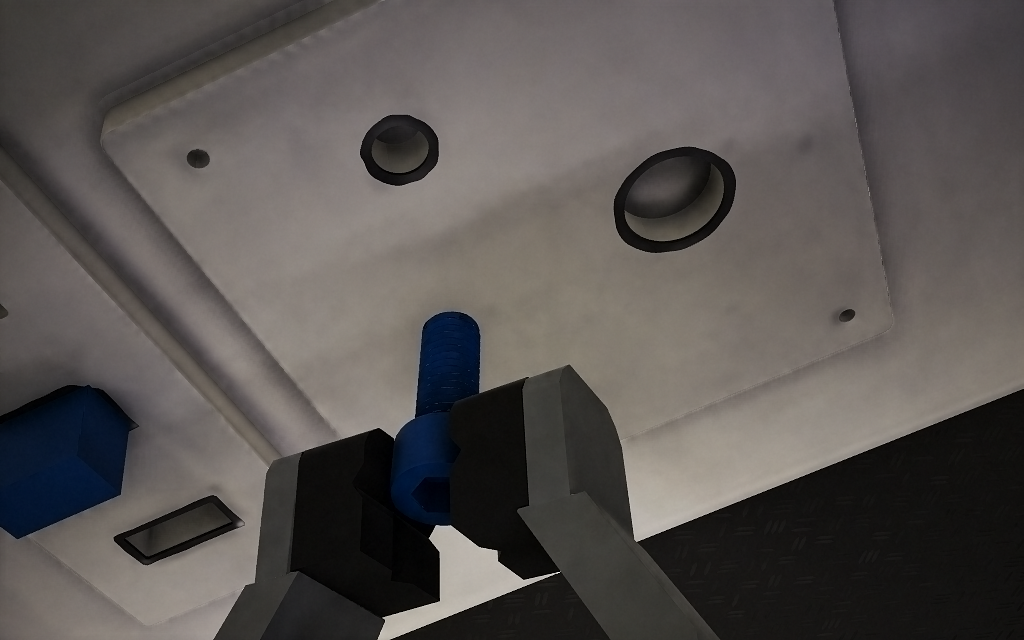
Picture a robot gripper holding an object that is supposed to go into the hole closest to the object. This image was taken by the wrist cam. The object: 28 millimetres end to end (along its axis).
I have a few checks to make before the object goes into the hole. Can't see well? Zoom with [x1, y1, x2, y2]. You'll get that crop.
[100, 30, 710, 640]
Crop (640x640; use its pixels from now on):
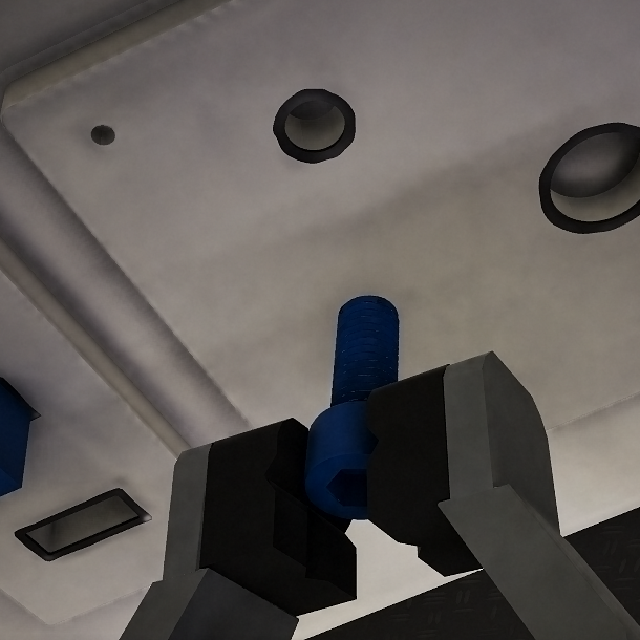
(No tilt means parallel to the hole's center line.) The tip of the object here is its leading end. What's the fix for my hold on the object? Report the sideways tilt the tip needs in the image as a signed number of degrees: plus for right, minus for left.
-10.3°
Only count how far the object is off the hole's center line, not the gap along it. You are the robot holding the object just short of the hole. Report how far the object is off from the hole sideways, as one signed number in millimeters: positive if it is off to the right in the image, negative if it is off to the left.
+2.0 mm
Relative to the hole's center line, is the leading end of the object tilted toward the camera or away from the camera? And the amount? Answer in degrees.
1.2 degrees toward
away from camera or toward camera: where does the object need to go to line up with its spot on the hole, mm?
toward camera, 8.6 mm
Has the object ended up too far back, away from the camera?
Yes
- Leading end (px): [368, 317]
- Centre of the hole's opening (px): [315, 126]
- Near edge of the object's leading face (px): [364, 295]
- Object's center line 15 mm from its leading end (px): [364, 402]
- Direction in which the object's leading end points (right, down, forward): [-0.01, -0.69, 0.73]
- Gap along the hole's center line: 35.0 mm
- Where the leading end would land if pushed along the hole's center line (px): [337, 170]
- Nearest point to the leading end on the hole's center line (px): [343, 271]
